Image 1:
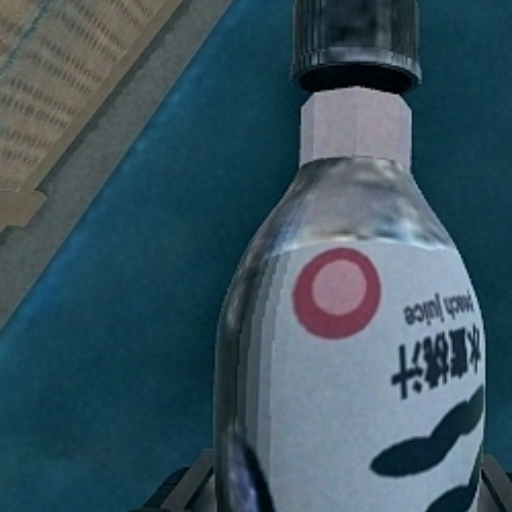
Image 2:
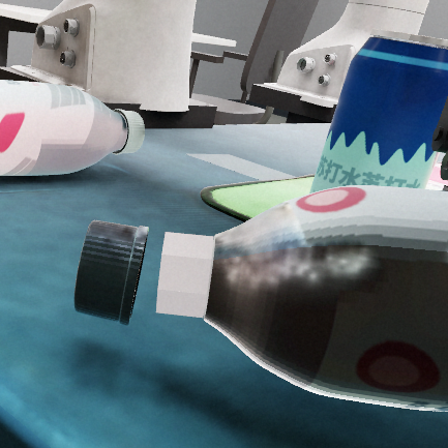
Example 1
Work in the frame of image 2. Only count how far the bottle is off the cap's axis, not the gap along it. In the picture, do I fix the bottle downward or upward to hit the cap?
Fix it downward in the picture.
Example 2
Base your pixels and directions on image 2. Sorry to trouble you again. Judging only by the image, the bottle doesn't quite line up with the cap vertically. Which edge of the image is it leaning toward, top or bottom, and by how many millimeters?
Top, 2.7 mm
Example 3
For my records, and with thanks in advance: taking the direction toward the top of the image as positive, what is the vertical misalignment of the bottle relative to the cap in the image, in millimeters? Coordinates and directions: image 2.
+2.7 mm
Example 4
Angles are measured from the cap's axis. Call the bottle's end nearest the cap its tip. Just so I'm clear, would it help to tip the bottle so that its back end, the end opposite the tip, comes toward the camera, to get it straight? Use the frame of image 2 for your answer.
No
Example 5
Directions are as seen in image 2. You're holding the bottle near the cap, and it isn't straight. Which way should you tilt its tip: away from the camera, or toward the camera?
toward
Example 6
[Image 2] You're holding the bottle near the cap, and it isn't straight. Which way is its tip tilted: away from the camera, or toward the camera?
away
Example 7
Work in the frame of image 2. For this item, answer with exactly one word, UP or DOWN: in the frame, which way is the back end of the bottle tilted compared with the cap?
UP
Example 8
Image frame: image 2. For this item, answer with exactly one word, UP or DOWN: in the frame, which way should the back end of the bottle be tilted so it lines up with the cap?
DOWN
